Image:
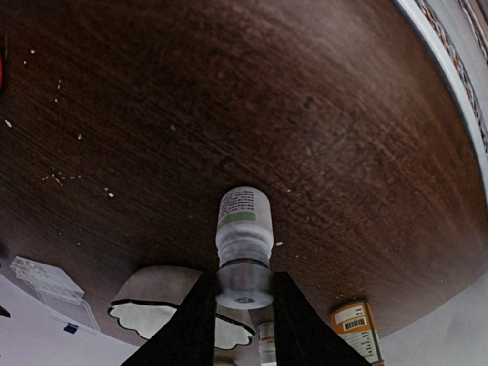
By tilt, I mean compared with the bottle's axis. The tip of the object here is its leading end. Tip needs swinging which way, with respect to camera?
Away from the camera.
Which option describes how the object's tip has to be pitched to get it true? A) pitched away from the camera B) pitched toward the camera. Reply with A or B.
A
